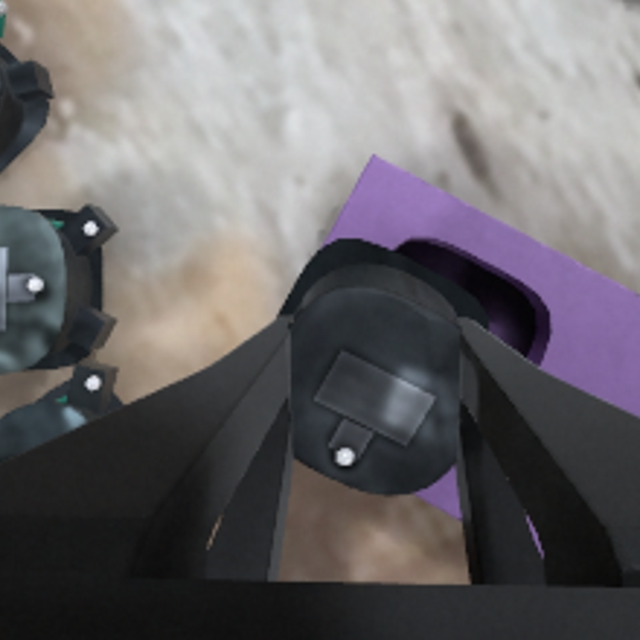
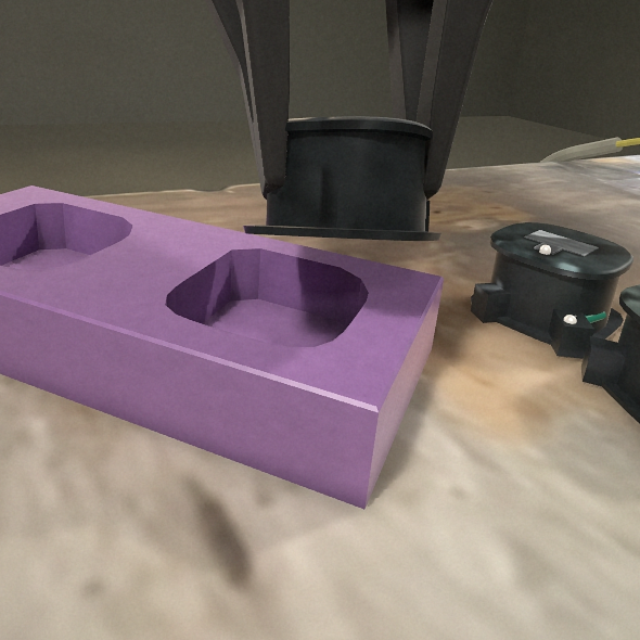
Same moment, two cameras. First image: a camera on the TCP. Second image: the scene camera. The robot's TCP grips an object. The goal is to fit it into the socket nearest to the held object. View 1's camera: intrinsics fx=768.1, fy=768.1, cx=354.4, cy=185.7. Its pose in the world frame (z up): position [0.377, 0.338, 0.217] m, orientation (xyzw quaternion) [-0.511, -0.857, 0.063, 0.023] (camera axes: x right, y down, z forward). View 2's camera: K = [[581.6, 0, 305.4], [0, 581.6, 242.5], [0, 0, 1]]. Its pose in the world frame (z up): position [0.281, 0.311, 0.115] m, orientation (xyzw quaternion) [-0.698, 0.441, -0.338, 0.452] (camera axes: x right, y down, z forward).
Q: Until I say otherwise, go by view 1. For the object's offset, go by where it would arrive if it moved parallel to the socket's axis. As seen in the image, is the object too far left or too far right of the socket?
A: Too far left

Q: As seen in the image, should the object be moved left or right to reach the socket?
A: Right

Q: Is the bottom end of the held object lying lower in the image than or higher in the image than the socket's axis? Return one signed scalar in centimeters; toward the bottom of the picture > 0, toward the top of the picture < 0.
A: -0.1

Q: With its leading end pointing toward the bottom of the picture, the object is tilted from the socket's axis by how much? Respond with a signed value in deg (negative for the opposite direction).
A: -20

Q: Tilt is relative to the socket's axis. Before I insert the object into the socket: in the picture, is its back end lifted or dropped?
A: Dropped
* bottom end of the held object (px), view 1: (370, 349)
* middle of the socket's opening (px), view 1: (441, 348)
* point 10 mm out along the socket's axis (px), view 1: (446, 352)
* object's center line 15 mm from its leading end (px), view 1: (369, 388)
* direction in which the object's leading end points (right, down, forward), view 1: [0.03, -0.21, 0.98]
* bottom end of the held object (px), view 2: (347, 236)
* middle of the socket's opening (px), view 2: (274, 290)
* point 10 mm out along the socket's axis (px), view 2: (277, 246)
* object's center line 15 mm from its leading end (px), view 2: (350, 162)
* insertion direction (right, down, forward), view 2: [-0.07, 0.93, 0.36]
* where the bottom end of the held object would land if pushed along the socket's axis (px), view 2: (341, 293)
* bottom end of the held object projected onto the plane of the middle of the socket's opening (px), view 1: (370, 344)
